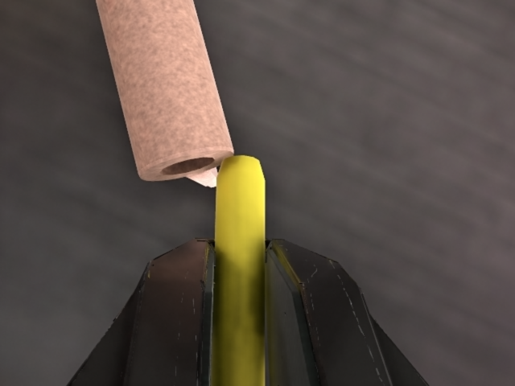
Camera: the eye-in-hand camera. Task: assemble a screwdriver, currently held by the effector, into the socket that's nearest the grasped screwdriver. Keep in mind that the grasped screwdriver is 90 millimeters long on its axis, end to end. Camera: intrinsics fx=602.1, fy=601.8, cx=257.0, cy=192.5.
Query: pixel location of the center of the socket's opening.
(187, 166)
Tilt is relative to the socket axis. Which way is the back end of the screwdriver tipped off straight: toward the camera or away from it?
The back end is tipped toward the camera.
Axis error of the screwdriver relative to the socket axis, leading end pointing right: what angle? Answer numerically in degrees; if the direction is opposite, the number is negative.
15.3
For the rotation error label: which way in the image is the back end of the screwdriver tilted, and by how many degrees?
Left, 15.3°
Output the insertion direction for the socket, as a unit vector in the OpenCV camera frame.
[-0.26, -0.95, 0.14]
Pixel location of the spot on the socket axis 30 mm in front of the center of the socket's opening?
(232, 340)
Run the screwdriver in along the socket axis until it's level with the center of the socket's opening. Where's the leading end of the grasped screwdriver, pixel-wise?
(239, 155)
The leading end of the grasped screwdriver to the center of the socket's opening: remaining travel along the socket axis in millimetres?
1.3 mm
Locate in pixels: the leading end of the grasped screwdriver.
(241, 163)
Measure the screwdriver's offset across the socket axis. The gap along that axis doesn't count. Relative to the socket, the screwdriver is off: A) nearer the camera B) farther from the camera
B
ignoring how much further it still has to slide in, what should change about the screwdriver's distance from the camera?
make it closer
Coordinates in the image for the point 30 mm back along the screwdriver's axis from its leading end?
(238, 338)
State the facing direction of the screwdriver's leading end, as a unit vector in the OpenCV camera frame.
[0.00, -0.94, 0.34]
